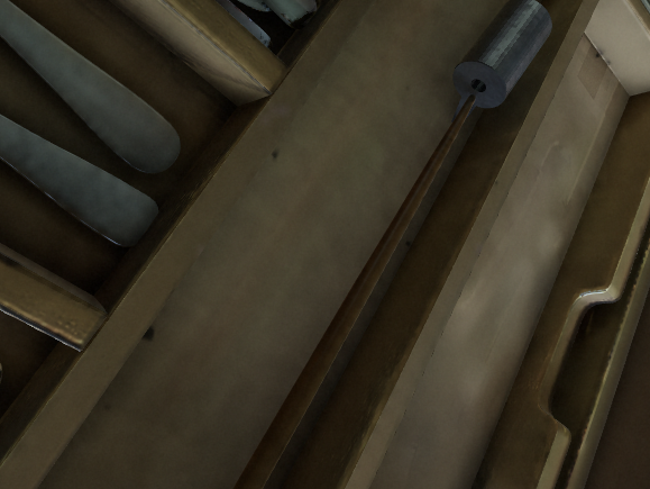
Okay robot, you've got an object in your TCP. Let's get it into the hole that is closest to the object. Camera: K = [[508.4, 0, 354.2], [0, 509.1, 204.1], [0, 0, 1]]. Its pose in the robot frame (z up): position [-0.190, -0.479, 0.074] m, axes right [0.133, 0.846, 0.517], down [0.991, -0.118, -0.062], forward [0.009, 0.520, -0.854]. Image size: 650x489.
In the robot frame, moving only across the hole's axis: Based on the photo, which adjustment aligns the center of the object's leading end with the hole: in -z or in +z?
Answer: +z
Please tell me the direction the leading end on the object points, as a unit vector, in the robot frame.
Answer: [-0.69, 0.72, -0.06]
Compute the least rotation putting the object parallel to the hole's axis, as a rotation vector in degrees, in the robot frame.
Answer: [3, 2, -4]
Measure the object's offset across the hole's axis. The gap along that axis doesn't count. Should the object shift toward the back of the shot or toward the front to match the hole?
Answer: Toward the front
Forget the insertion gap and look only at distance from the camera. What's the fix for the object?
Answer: Move it toward the camera.
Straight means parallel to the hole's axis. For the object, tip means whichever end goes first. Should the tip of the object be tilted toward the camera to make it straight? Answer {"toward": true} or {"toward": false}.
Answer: {"toward": true}
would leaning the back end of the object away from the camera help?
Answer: yes
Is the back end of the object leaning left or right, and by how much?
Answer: Right, 5°
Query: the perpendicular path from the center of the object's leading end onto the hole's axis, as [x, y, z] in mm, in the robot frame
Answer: [-1.8, -1.5, 3.0]
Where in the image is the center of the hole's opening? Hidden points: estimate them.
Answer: (478, 85)
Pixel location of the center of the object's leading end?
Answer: (473, 96)
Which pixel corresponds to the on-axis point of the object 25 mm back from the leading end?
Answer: (450, 136)
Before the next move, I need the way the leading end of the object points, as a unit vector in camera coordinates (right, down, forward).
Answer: [0.48, -0.77, 0.42]
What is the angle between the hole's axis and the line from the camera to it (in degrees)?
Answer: 48
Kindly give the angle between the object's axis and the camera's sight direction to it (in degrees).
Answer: 48
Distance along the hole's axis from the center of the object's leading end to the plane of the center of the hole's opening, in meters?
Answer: 0.0033 m
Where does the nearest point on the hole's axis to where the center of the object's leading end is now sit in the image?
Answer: (474, 90)
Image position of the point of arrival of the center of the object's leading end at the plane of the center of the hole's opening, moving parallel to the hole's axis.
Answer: (476, 91)
